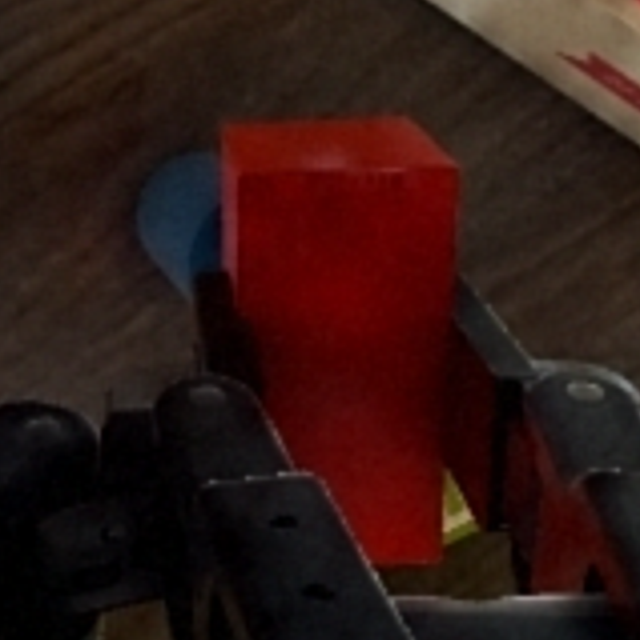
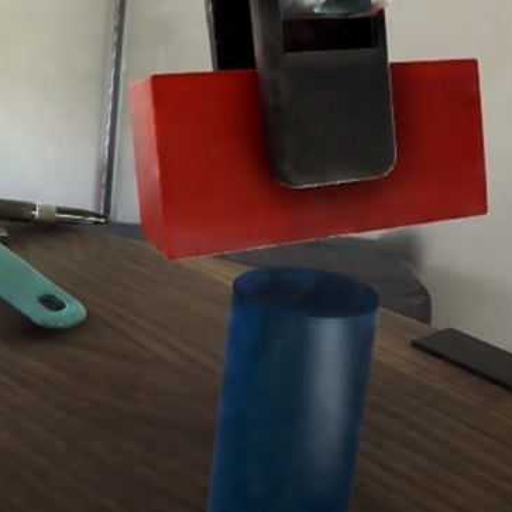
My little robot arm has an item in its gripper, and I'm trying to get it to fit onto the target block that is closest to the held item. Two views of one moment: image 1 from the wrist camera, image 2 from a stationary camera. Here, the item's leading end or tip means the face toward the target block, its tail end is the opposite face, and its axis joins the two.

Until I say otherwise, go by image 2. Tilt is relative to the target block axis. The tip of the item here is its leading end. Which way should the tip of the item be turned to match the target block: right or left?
Left
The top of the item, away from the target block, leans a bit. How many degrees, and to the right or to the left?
11.3° to the left
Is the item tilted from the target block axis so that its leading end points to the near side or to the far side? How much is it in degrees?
4.5° to the near side
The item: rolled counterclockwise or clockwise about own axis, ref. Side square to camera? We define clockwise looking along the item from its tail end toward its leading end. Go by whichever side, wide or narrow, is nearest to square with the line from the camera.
counterclockwise
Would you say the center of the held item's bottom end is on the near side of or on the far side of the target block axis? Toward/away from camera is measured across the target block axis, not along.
near side
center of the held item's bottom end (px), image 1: (312, 295)
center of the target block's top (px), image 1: (269, 268)
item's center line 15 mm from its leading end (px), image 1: (329, 334)
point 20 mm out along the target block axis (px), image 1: (304, 295)
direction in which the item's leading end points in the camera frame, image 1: [-0.01, -0.24, 0.97]
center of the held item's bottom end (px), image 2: (312, 225)
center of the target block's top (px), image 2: (307, 289)
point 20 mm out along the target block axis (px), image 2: (319, 190)
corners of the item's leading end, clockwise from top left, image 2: (141, 236), (415, 199), (489, 215), (167, 262)
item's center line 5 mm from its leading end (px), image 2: (310, 199)
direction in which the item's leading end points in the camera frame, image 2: [0.07, 0.99, 0.08]
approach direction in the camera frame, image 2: [-0.12, 0.98, 0.16]
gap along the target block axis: 14 mm
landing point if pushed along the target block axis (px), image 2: (304, 295)
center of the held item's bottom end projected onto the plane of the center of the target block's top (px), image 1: (288, 277)
